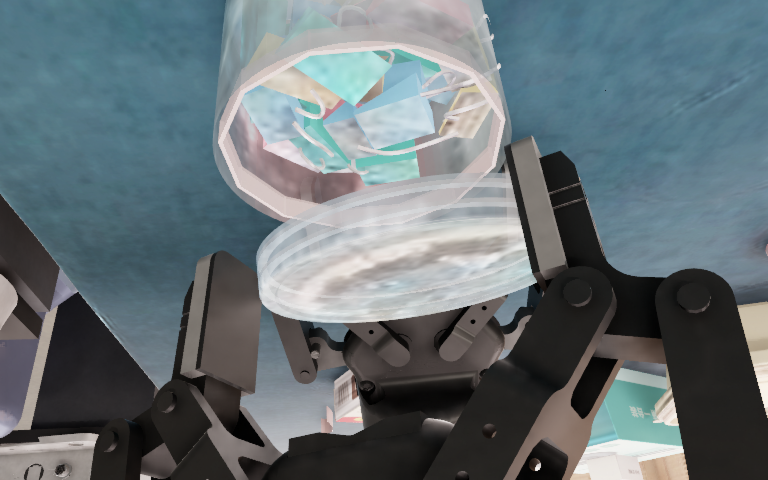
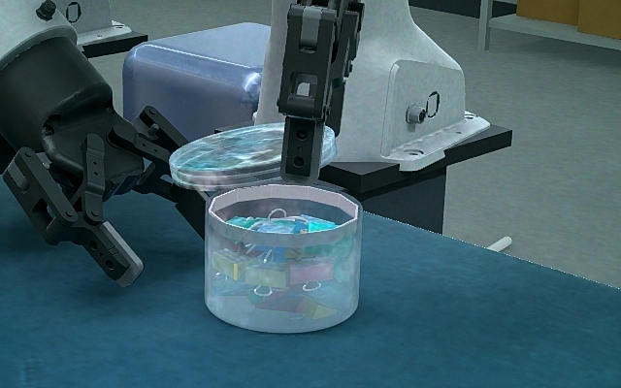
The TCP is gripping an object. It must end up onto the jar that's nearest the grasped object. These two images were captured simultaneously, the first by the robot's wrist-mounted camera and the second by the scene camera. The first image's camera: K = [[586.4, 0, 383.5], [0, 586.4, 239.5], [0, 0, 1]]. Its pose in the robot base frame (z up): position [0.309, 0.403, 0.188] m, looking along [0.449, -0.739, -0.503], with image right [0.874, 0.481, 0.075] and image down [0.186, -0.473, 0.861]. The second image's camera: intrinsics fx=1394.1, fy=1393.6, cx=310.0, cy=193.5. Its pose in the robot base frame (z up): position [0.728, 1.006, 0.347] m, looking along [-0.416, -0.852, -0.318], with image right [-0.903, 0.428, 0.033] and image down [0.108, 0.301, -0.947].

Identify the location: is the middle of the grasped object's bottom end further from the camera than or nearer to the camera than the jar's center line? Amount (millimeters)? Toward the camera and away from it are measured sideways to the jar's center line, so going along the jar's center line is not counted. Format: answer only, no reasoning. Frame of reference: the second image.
nearer, 4 mm
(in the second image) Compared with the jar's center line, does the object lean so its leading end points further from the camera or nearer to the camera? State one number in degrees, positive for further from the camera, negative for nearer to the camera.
-2
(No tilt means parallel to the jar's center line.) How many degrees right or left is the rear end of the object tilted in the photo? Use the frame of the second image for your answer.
11° left.
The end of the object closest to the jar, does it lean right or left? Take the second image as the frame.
It leans right.
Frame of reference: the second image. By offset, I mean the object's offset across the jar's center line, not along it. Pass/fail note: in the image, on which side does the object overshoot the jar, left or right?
Left
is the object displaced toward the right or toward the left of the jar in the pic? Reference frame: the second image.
toward the left
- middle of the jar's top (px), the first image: (364, 155)
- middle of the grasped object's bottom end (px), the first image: (414, 246)
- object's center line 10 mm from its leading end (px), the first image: (419, 274)
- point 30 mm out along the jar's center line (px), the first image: (369, 232)
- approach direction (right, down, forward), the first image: [-0.07, -0.86, 0.50]
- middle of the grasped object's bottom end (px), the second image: (254, 164)
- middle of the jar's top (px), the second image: (284, 208)
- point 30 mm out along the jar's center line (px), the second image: (285, 161)
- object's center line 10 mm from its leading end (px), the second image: (252, 148)
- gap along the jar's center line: 29 mm
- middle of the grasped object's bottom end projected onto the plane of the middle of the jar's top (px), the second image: (253, 209)
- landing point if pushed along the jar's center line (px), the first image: (405, 174)
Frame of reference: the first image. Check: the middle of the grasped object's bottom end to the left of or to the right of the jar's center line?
right
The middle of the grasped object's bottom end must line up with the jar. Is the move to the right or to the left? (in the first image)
left
